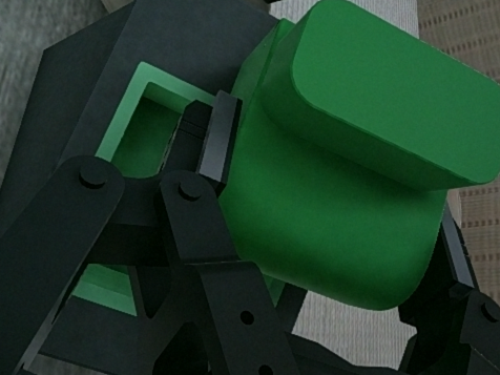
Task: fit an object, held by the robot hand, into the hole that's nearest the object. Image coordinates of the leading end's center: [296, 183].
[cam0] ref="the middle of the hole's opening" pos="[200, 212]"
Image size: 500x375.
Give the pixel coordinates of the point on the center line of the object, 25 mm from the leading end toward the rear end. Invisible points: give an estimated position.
[329, 173]

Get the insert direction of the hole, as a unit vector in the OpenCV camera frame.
[-0.31, 0.03, 0.95]

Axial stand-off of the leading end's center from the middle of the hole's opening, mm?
Unclear when looking along the axis: probably 0 to 12 mm. A side view would help.

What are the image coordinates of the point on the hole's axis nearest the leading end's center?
[204, 214]

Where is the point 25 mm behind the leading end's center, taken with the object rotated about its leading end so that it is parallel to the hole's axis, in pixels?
[327, 185]

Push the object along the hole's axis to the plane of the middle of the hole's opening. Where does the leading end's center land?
[289, 182]

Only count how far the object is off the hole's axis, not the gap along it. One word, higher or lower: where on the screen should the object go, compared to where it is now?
lower

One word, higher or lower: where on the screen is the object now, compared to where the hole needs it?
higher

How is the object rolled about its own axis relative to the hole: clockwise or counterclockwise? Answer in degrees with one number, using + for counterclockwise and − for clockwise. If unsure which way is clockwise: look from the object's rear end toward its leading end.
+1

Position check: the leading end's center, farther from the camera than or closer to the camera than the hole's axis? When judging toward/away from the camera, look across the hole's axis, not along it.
Farther

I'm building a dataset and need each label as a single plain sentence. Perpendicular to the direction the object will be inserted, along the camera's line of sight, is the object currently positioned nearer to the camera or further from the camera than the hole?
It is positioned further from the camera.

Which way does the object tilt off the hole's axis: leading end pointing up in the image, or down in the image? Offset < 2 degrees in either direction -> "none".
Down

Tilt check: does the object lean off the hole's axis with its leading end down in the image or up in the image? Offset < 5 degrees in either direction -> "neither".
Down
